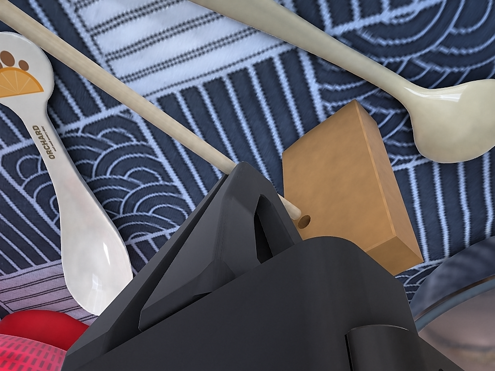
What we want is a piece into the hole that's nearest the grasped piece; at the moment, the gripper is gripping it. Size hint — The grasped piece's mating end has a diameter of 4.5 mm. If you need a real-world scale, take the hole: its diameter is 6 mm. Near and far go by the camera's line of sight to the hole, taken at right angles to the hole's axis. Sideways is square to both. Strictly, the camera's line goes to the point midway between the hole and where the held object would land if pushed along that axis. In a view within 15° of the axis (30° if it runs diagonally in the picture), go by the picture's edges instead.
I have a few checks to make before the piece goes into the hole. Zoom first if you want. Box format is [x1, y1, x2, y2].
[250, 160, 350, 260]
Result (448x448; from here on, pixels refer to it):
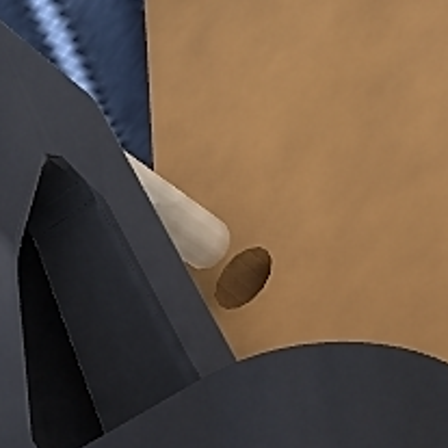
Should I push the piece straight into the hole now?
No. Swing the piece's tail end 3.5° up in the image and 5.4° away from the camera, pivoting on its leading end. Then push it straight in.
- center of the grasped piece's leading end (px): [213, 248]
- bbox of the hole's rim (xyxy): [214, 247, 272, 308]
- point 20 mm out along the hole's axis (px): [79, 143]
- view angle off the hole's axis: 54.0°
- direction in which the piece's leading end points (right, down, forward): [0.69, 0.48, 0.54]
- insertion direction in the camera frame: [0.69, 0.56, 0.46]
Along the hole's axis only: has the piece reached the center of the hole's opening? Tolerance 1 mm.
no
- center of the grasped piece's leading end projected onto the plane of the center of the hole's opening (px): [244, 274]
